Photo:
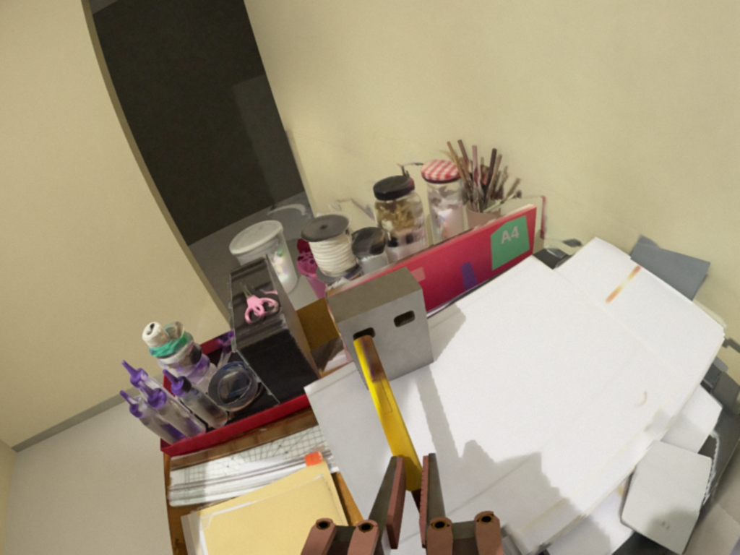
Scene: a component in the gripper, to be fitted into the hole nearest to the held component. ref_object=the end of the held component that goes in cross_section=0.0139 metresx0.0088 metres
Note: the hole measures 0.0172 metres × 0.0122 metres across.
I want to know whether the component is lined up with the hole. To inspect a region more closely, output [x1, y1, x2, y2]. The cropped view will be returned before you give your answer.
[310, 290, 410, 390]
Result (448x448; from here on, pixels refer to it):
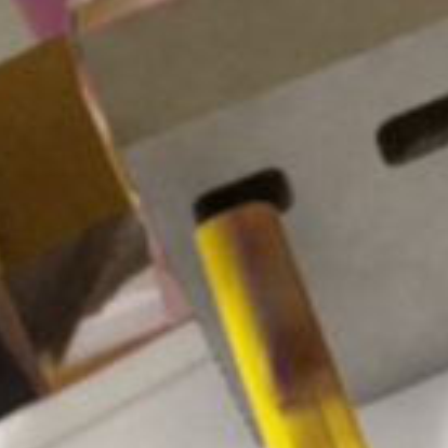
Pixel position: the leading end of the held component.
(233, 216)
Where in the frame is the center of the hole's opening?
(243, 204)
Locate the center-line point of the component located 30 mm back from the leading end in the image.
(292, 378)
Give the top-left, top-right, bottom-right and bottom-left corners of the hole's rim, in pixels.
(186, 200), (282, 162), (298, 207), (206, 245)
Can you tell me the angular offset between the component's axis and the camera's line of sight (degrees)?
62°
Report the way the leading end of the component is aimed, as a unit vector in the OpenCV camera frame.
[-0.31, -0.72, 0.62]
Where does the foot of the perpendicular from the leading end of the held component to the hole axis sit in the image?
(259, 242)
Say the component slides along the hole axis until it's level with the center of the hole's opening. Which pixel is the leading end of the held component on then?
(217, 178)
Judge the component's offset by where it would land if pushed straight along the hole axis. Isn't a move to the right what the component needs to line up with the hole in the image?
Yes
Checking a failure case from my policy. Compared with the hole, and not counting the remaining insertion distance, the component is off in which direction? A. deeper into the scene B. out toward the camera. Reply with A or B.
B
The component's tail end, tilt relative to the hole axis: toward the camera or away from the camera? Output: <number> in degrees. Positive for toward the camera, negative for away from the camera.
-14
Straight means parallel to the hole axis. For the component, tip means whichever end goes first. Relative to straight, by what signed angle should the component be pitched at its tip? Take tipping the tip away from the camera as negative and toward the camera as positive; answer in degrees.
-14°
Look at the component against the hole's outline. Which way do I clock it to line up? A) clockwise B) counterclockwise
A
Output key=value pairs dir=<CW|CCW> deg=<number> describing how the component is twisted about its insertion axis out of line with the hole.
dir=CCW deg=5
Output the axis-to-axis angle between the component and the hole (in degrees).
14°
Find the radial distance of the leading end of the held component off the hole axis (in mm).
8.7 mm
